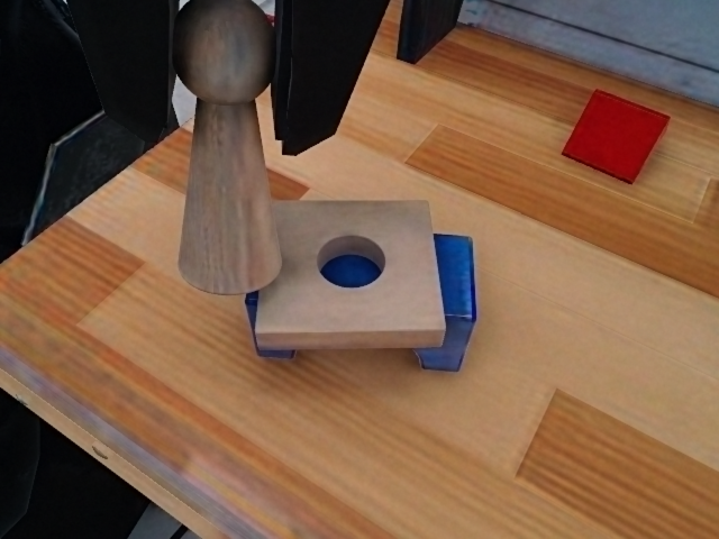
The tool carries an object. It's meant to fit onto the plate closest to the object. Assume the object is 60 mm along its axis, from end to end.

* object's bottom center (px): x=230, y=264
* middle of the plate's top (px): x=349, y=259
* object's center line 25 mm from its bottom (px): x=228, y=170
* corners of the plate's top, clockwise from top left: x=267, y=199, x=429, y=199, x=447, y=330, x=253, y=331
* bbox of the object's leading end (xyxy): [178, 235, 281, 297]
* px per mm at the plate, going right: 3.9
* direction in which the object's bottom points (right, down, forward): [-0.11, 0.79, 0.60]
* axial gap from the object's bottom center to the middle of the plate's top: 8.0 mm
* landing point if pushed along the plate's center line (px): x=235, y=284
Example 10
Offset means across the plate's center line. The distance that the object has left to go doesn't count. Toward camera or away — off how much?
4.3 mm toward the camera.
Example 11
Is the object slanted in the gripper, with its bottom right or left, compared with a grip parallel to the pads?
right
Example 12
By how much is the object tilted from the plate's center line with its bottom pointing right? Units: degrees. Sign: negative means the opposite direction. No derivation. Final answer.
-7.1
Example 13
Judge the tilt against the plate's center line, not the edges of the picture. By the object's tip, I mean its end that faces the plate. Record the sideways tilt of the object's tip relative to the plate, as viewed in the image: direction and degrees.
Left, 7.1°
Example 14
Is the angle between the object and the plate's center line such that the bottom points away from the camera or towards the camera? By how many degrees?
13.3° towards
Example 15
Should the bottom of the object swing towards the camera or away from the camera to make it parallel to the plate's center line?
away
